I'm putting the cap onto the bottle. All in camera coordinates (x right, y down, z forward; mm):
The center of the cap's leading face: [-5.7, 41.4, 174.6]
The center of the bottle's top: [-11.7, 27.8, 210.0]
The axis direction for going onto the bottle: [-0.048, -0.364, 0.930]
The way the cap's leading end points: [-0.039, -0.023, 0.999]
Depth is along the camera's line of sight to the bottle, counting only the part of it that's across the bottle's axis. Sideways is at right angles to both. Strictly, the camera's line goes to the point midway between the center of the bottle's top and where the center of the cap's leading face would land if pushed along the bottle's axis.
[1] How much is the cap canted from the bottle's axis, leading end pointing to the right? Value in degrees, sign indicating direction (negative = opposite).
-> 0
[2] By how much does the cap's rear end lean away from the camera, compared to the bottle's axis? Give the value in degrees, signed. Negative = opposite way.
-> -20
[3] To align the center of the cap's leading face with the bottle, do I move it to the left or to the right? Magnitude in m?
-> 0.0042 m left
